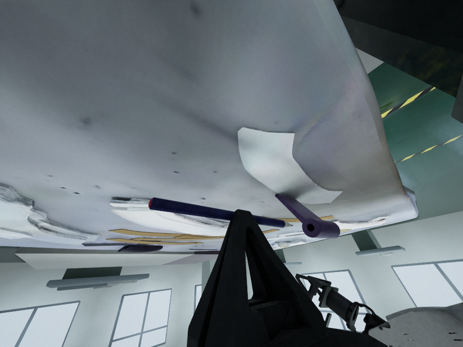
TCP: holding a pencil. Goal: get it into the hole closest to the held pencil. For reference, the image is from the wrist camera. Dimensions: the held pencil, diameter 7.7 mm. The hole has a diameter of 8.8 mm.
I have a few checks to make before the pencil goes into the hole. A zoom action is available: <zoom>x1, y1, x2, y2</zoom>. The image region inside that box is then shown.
<zoom>250, 180, 350, 280</zoom>
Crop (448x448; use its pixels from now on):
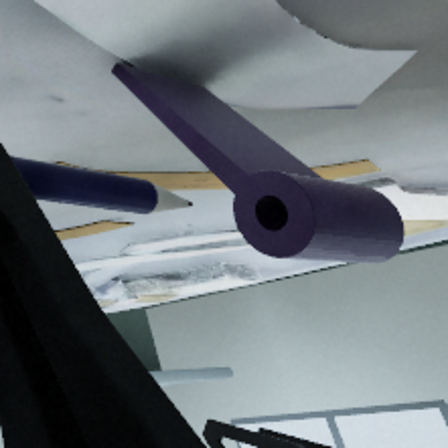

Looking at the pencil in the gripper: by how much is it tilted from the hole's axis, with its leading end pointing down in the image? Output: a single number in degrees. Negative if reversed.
1

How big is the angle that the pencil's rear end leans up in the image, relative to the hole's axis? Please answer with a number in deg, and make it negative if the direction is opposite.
1

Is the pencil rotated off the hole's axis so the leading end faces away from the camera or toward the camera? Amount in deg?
1 degree away

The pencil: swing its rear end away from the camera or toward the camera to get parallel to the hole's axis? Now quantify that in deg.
1 degree away

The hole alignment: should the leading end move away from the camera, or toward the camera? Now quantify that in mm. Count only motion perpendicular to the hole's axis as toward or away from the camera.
2.3 mm toward
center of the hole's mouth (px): x=271, y=213
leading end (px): x=192, y=204
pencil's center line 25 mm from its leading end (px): x=122, y=193
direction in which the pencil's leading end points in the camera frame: [0.84, 0.27, 0.48]
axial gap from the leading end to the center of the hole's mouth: 28.9 mm
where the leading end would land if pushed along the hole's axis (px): x=262, y=212
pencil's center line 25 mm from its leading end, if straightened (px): x=121, y=196
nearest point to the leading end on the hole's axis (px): x=200, y=204
